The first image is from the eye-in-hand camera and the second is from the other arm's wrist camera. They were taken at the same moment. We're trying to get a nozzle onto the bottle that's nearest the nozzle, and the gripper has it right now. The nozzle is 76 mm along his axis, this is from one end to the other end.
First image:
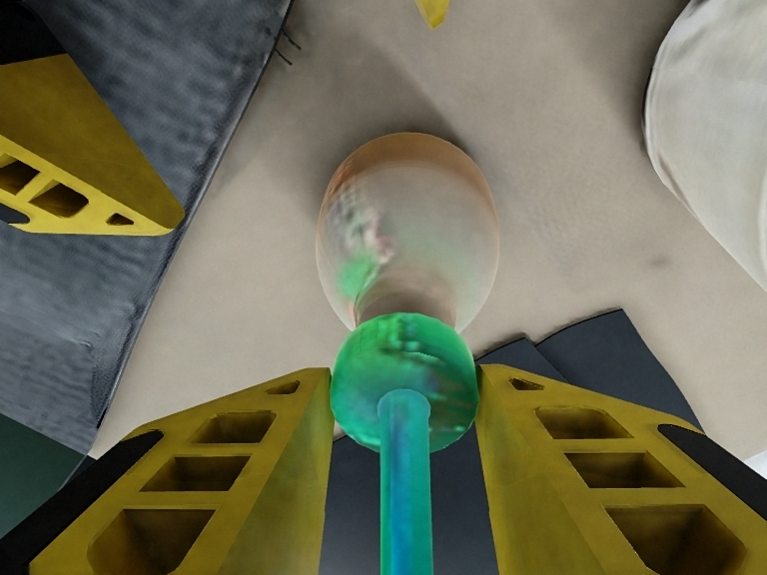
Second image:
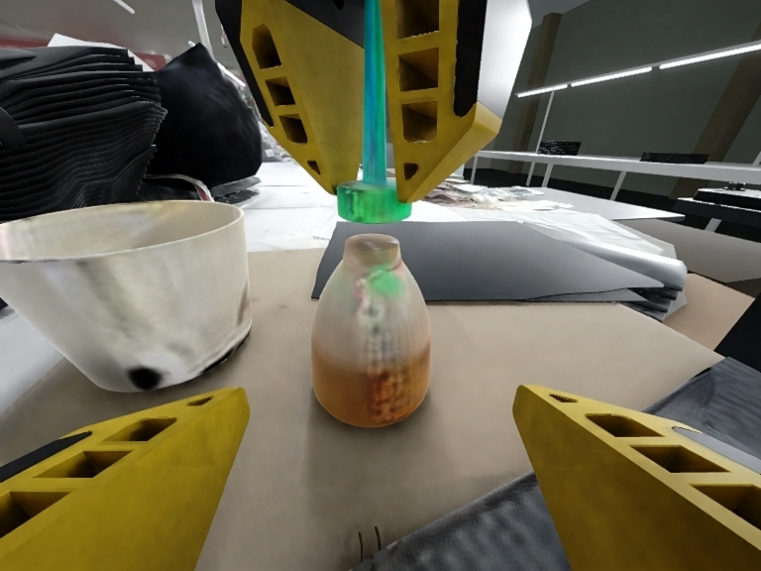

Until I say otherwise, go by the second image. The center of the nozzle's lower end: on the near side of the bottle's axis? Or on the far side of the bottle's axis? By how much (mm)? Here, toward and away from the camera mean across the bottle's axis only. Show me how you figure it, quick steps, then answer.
The second image: leading end at (374, 214), bottle at (372, 241)
The first image: leading end at (404, 369), bottle at (404, 334)
Let g be the gap along the axis, d the offset away from the second image's camera, and s the offset to the right in the second image
s ≈ 0.9 mm
In the second image it looks 11.7 mm out along the axis: 0.94 g + 0.33 d = 11.7
In the first image it looks 0.0 mm across the axis (right is positive): 0.58 d - 0.82 s = 0.0
Solving: g = 12.0 mm, d = 1.3 mm
=> 1.3 mm to the far side

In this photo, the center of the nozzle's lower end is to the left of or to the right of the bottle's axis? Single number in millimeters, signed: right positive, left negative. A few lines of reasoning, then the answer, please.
Leading end at (374, 214), bottle at (372, 241)
Gap along the axis ≈ 12.0 mm
Pushed straight on, it lands at (374, 240)
Its miss has a component of 2.0 px right
Scale that way ≈ 2.2 px/mm
Offset = 2.0 / 2.2 = 0.9 mm
=> 0.9

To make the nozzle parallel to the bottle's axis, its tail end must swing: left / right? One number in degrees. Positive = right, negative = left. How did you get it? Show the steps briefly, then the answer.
Leading end at (374, 214)
50 mm back along its center line: (373, 68)
If it were straight, that would be at (376, 68)
The difference has a component of 3.4 px left
At about 2.9 px/mm, that's 3.4 / 2.9 = 1.2 mm
Its tail end leans asin(1.2 / 50) = 1° that way, so its leading end points right
=> 1

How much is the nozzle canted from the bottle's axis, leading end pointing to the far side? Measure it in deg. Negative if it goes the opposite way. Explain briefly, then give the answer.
Leading end at (374, 214)
50 mm back along its center line: (373, 68)
If it were straight, that would be at (376, 68)
The difference has a component of 0.5 px to the near side
At about 0.7 px/mm, that's 0.5 / 0.7 = 0.7 mm
Its tail end leans asin(0.7 / 50) = 1° that way, so its leading end points to the far side
=> 1
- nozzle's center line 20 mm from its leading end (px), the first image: (403, 435)
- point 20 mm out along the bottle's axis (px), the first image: (403, 388)
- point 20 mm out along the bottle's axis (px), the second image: (372, 195)
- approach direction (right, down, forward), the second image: [-0.02, 0.88, 0.48]
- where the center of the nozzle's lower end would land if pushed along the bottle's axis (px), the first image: (404, 339)
